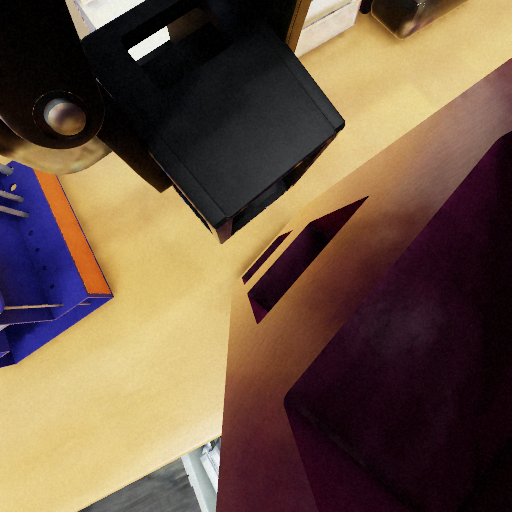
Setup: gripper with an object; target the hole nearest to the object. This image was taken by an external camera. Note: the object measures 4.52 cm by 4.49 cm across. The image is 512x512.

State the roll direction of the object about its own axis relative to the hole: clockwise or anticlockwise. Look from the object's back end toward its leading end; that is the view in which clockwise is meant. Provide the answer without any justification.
Anticlockwise
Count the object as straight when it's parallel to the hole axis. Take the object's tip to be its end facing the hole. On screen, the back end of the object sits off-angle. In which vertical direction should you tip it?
Down
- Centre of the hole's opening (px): (291, 257)
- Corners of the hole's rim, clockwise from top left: (309, 222), (370, 194), (257, 325), (246, 293)
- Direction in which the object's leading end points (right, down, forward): [0.64, 0.77, 0.06]
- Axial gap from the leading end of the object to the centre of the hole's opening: 20.5 mm
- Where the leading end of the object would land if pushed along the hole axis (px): (309, 239)
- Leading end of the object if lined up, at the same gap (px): (250, 220)
